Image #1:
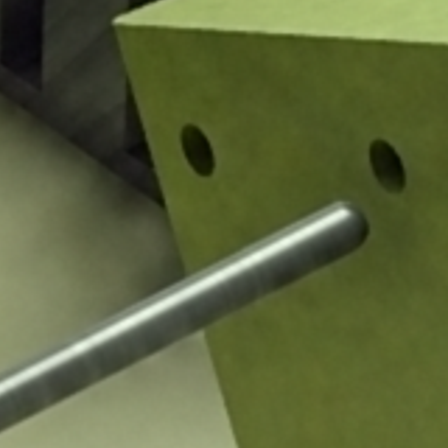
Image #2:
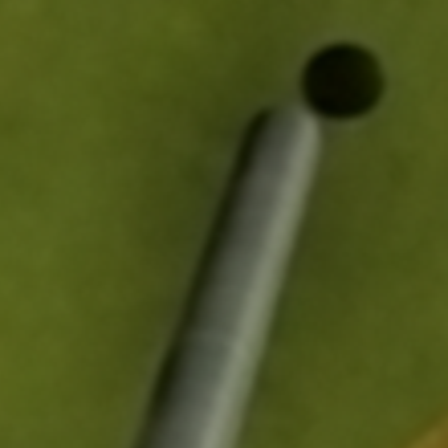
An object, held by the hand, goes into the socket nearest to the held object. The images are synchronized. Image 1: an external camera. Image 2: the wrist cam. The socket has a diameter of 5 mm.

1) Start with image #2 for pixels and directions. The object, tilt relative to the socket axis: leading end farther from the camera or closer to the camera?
farther
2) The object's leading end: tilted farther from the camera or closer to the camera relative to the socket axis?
farther
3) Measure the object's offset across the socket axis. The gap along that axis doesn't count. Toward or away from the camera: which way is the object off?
Away from the camera
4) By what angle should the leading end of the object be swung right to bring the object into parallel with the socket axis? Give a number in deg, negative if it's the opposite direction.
-9
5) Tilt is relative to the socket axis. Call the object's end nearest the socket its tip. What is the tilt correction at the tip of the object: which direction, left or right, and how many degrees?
Left, 9°
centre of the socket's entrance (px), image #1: (387, 166)
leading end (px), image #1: (364, 217)
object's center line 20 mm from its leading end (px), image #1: (162, 320)
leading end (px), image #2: (286, 127)
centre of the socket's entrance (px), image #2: (343, 81)
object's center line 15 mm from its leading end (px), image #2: (247, 246)
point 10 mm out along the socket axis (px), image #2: (353, 160)
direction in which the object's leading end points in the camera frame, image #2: [0.24, -0.46, 0.86]
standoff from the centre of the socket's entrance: 2.7 mm
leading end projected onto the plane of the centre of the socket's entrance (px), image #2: (284, 106)
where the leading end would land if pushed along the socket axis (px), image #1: (390, 205)
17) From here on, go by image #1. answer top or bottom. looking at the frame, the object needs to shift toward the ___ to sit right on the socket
top
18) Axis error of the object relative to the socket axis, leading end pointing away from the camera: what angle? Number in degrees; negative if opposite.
-9
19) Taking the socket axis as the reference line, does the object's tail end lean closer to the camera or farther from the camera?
farther
